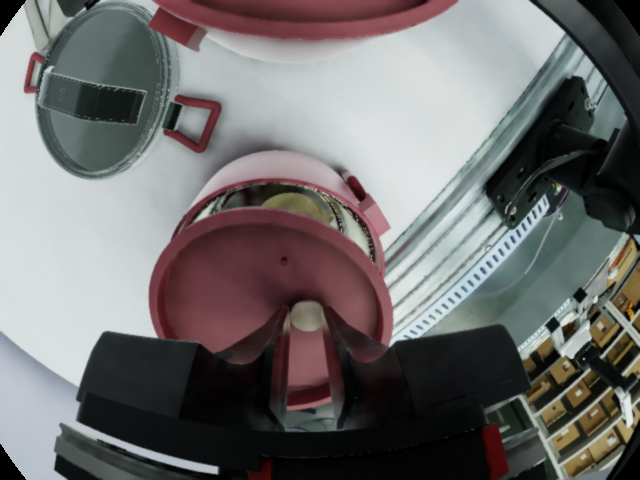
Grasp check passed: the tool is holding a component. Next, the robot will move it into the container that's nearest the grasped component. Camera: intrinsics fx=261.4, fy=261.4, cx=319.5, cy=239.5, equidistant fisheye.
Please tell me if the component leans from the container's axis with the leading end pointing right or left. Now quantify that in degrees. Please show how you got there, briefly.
Leading end at [267, 322]
10 mm back along its center line: [265, 332]
If it were straight, that would be at [267, 335]
The difference has a component of 1.9 px left
At about 1.71 px/mm, that's 1.9 / 1.71 = 1.1 mm
Its rear end leans asin(1.1 / 10) = 6° that way, so its leading end points right
=> right, 6 deg

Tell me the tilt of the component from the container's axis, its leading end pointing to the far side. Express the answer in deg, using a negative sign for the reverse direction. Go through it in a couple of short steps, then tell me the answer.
Leading end at [267, 322]
10 mm back along its center line: [265, 332]
If it were straight, that would be at [267, 335]
The difference has a component of 2.1 px to the near side
At about 1.05 px/mm, that's 2.1 / 1.05 = 2.0 mm
Its rear end leans asin(2.0 / 10) = 12° that way, so its leading end points to the far side
=> 12

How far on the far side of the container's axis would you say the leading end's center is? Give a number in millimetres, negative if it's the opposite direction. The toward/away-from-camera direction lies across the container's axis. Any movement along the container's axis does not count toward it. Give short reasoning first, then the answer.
Leading end at [267, 322], container at [275, 288]
Gap along the axis ≈ 18.8 mm
Pushed straight in, it lands at [268, 301]
Its miss has a component of 12.9 px to the far side
Scale that way ≈ 1.12 px/mm
Offset = 12.9 / 1.12 = 11.5 mm
=> 11.5
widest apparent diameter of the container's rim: 212 px
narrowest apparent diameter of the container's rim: 168 px
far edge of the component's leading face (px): [266, 388]
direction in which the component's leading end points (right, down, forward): [-0.04, -0.32, 0.95]
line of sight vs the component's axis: 38 deg
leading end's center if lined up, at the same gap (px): [275, 309]
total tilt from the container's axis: 13 deg
